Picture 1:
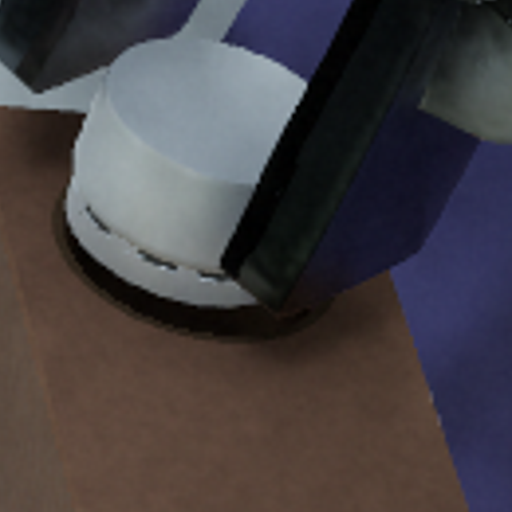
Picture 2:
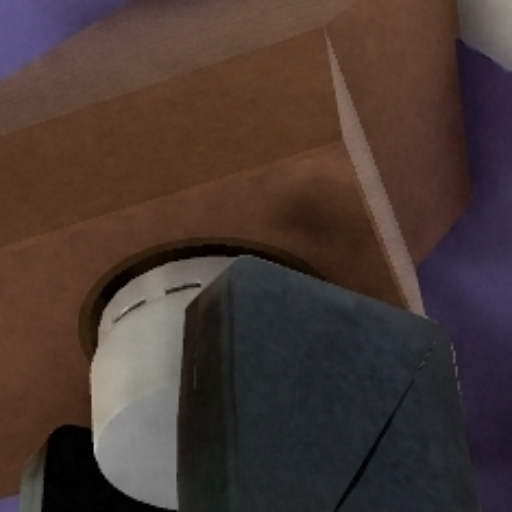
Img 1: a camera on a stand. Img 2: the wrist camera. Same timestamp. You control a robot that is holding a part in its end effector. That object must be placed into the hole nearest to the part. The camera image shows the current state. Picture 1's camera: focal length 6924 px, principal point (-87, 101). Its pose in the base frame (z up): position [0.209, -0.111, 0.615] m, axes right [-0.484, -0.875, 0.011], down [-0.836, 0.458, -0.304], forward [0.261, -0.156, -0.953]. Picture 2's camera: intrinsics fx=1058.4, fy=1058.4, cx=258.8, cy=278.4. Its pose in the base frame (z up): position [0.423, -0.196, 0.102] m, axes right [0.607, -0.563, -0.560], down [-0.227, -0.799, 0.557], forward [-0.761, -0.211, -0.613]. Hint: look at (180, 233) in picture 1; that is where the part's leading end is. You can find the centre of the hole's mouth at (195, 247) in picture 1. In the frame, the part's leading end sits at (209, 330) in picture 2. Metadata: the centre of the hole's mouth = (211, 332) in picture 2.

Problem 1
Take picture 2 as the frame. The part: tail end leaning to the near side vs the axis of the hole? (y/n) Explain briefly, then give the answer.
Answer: If it were straight, the part would be seen about 49° from end-on
It's seen about 51° from end-on
Its tail end leans 51 - 49 = 2° to the far side, so its leading end points to the near side
Answer: no

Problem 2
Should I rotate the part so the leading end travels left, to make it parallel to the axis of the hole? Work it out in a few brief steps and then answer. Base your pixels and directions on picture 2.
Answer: Leading end at (209, 330)
10 mm back along its center line: (216, 418)
If it were straight, that would be at (211, 416)
The difference has a component of 5.0 px right
At about 11.4 px/mm, that's 5.0 / 11.4 = 0.4 mm
Its tail end leans asin(0.4 / 10) = 2° that way, so its leading end points left
Answer: no

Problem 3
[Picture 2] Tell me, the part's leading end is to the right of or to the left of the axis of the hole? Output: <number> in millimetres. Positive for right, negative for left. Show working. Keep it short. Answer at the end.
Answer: Leading end at (209, 330), hole at (211, 332)
Gap along the axis ≈ 1.2 mm
Pushed straight in, it lands at (209, 321)
Its miss has a component of 2.1 px left
Scale that way ≈ 10.48 px/mm
Offset = 2.1 / 10.48 = 0.2 mm
Answer: -0.2

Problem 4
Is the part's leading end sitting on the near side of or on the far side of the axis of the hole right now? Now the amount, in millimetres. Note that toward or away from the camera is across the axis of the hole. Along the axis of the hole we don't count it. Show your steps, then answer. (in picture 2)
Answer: Picture 2: leading end at (209, 330), hole at (211, 332)
Picture 1: leading end at (180, 233), hole at (195, 247)
Let g be the gap along the axis, d the offset away from picture 2's camera, and s the offset to the right in picture 2
s ≈ -0.2 mm
In picture 2 it looks -0.2 mm out along the axis: 0.75 g + 0.66 d = -0.2
In picture 1 it looks -1.6 mm across the axis (right is positive): 1.0 d - 0.01 s = -1.6
Solving: g = 1.1 mm, d = -1.6 mm
Answer: 1.6 mm to the near side
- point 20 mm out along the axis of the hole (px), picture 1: (253, 66)
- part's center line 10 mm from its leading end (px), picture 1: (213, 141)
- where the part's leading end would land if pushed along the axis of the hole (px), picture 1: (177, 243)

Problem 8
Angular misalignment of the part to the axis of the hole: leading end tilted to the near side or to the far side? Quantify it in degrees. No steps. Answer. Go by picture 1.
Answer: 3° to the near side
